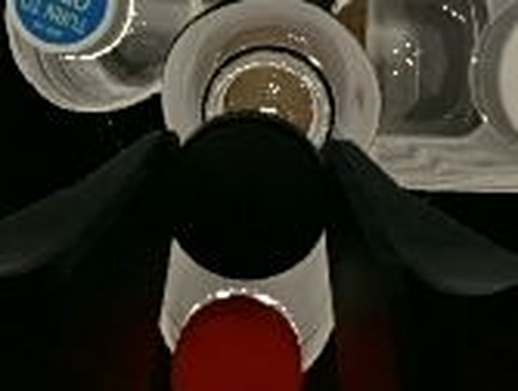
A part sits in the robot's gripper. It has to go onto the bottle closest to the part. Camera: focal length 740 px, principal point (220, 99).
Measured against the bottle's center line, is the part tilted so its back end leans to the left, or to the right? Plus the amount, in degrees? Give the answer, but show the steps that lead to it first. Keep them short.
Leading end at (248, 187)
10 mm back along its center line: (246, 199)
If it were straight, that would be at (246, 197)
The difference has a component of 0.4 px to the right
At about 5.64 px/mm, that's 0.4 / 5.64 = 0.1 mm
Its back end leans asin(0.1 / 10) = 1° that way, so its leading end points to the left
=> 1° right

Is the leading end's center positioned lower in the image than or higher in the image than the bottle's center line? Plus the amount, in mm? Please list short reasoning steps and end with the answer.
Leading end at (248, 187), bottle at (267, 116)
Gap along the axis ≈ 18.3 mm
Pushed straight on, it lands at (251, 172)
Its miss has a component of 56.0 px toward the bottom of the picture
Scale that way ≈ 4.63 px/mm
Offset = 56.0 / 4.63 = 12.1 mm
=> 12.1 mm lower

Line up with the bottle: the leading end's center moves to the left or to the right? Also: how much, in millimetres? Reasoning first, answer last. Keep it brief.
Leading end at (248, 187), bottle at (267, 116)
Gap along the axis ≈ 18.3 mm
Pushed straight on, it lands at (251, 172)
Its miss has a component of 15.5 px to the left
Scale that way ≈ 4.66 px/mm
Offset = 15.5 / 4.66 = 3.3 mm
=> 3.3 mm right

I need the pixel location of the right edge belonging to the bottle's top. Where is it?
(325, 116)

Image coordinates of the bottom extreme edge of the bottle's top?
(266, 174)

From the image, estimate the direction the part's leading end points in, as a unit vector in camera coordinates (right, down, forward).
[0.07, -0.09, 0.99]

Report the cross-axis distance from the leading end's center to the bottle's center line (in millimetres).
12.5
